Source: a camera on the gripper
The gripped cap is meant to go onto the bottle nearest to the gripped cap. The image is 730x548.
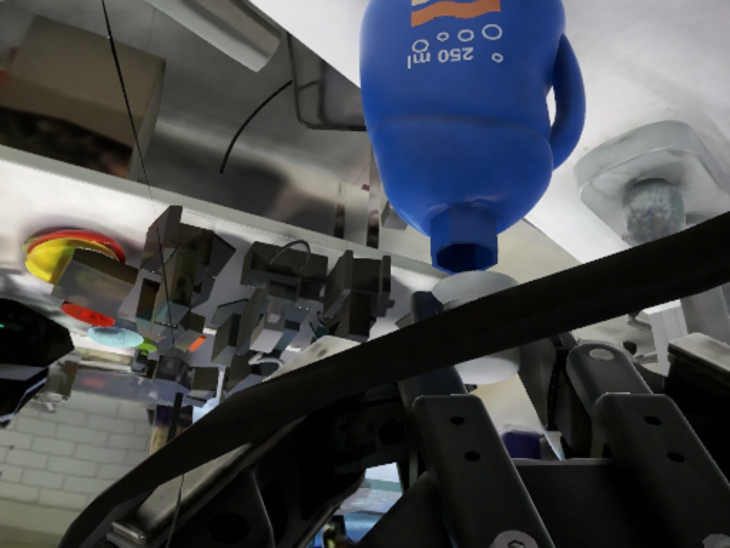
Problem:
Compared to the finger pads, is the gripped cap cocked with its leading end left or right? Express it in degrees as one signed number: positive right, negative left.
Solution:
+1
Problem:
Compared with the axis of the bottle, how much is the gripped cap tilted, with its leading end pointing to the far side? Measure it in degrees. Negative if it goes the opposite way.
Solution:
+1
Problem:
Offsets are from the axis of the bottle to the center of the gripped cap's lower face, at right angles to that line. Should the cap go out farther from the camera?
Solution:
No
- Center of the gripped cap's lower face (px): x=475, y=292
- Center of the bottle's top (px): x=464, y=258
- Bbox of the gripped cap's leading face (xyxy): [430, 268, 521, 313]
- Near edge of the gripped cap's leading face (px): x=474, y=269
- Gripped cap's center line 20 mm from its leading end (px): x=482, y=359
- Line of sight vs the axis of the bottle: 59°
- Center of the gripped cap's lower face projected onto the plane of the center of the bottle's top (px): x=473, y=261
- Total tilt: 2°
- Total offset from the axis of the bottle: 3 mm
